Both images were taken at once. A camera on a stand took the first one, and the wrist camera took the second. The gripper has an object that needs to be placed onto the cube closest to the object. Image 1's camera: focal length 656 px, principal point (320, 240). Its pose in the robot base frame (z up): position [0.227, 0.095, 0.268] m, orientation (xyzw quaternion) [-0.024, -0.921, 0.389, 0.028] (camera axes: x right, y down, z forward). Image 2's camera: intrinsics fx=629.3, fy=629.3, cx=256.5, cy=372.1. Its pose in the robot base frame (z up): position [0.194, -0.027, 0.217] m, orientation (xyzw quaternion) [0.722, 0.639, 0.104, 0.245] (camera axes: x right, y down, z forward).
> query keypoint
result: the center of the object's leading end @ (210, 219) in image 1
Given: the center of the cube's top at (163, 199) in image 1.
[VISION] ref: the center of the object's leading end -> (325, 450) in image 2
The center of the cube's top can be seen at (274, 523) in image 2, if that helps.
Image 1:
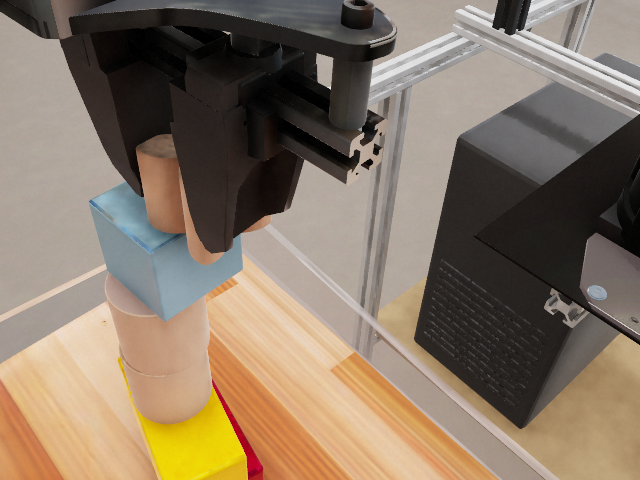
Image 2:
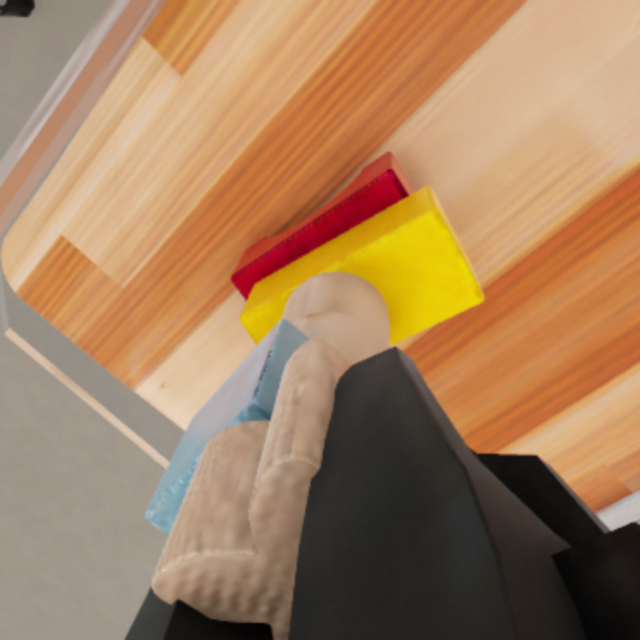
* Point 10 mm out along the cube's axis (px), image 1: (158, 171)
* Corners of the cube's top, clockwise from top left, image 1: (86, 200), (175, 153), (240, 199), (150, 254)
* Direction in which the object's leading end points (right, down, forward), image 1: [-0.05, 0.71, 0.70]
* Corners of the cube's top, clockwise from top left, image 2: (253, 401), (422, 528), (291, 622), (138, 518)
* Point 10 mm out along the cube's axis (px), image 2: (263, 575)
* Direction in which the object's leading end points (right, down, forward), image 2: [0.16, -0.47, 0.87]
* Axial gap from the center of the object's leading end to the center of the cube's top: 0.06 cm
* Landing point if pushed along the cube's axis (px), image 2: (326, 447)
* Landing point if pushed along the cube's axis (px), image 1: (210, 221)
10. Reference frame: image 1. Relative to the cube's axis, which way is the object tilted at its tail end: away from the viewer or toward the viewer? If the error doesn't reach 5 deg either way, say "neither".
neither
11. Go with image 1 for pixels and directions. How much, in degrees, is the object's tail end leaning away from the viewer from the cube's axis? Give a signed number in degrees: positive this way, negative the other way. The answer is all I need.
-1
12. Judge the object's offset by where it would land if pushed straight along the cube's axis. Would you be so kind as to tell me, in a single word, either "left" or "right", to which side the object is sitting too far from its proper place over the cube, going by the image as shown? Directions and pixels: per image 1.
right
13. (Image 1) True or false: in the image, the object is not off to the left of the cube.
True
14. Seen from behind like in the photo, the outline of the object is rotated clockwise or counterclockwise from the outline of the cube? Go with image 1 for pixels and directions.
counterclockwise
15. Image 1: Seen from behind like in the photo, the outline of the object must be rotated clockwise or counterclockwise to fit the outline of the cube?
clockwise
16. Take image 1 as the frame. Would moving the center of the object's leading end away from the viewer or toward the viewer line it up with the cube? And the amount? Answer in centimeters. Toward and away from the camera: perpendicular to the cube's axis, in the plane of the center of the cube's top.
Away, 1.13 cm
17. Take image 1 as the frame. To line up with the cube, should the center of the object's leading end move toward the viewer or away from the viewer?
Away
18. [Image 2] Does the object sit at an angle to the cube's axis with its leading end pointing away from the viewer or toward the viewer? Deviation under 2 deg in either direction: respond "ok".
ok
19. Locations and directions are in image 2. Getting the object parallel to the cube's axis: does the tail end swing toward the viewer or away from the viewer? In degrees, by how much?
Away, 1 deg
